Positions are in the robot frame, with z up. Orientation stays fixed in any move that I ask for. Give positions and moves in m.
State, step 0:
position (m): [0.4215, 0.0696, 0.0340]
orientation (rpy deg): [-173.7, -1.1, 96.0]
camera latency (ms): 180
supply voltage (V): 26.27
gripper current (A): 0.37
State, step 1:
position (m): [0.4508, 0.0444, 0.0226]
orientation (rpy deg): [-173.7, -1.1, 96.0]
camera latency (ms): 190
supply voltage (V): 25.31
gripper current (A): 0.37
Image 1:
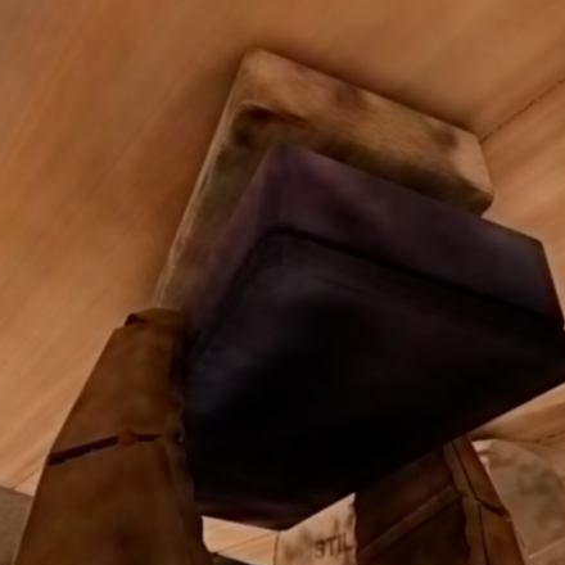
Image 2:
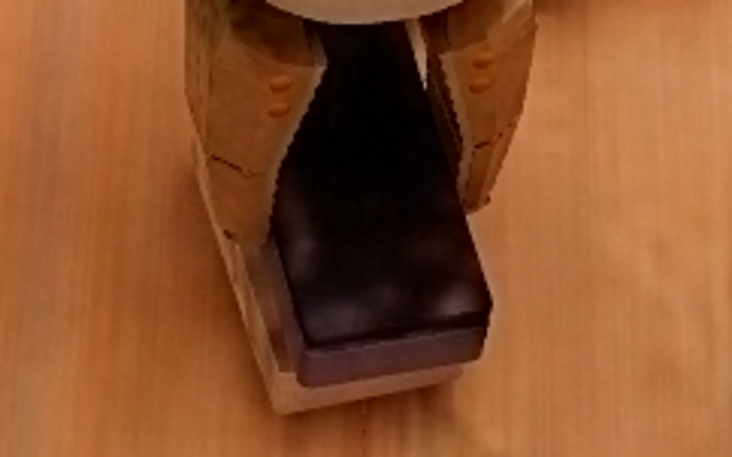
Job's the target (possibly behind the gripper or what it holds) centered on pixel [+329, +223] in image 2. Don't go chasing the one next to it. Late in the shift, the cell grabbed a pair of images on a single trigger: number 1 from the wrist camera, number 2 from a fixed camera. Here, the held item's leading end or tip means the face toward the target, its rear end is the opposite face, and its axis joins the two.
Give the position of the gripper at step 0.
[0.4215, 0.0696, 0.0340]
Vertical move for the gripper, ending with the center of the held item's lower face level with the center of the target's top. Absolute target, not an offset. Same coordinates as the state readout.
[0.4508, 0.0444, 0.0100]
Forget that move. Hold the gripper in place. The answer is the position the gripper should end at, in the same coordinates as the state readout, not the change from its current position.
[0.4508, 0.0444, 0.0226]
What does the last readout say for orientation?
[-173.7, -1.1, 96.0]
